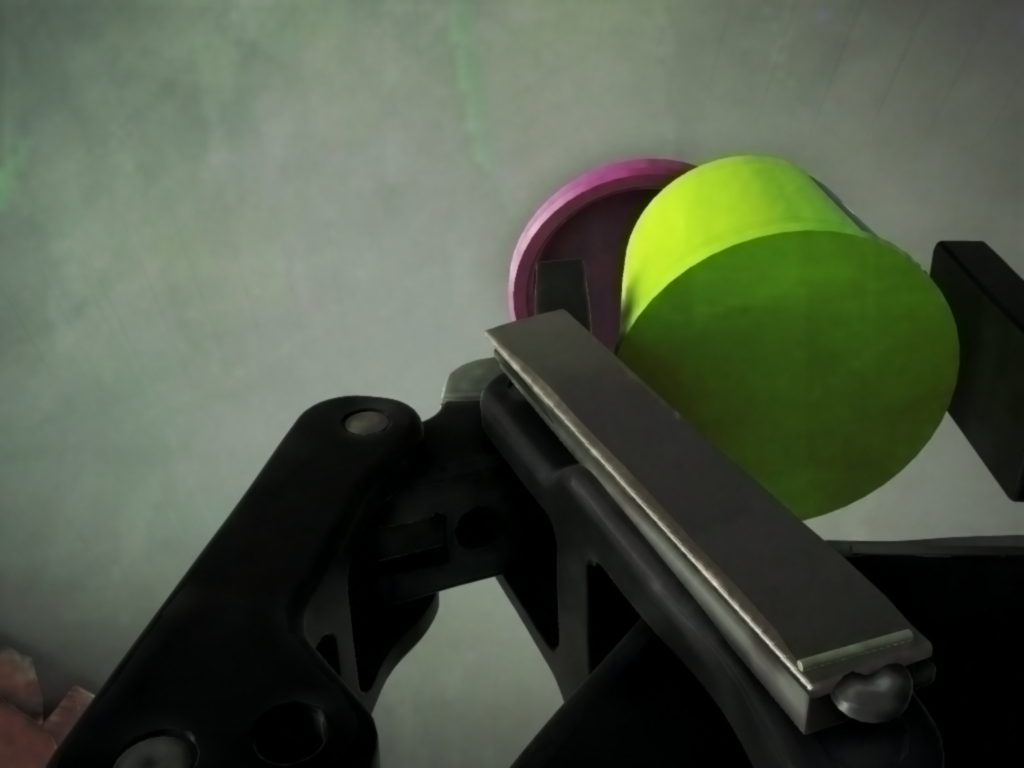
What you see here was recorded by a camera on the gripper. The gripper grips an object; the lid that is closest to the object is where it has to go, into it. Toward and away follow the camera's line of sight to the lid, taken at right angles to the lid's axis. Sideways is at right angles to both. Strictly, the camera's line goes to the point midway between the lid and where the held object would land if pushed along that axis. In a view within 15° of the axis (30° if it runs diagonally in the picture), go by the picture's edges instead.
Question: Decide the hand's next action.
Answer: Move the object 17.8 mm left and 8.7 mm away from the camera. Then push it straight in.
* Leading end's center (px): (732, 255)
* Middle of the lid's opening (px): (639, 290)
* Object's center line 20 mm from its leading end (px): (755, 302)
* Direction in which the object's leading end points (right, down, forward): [0.00, -0.47, 0.88]
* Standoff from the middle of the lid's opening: 16.7 mm
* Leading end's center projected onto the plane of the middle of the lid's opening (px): (717, 219)
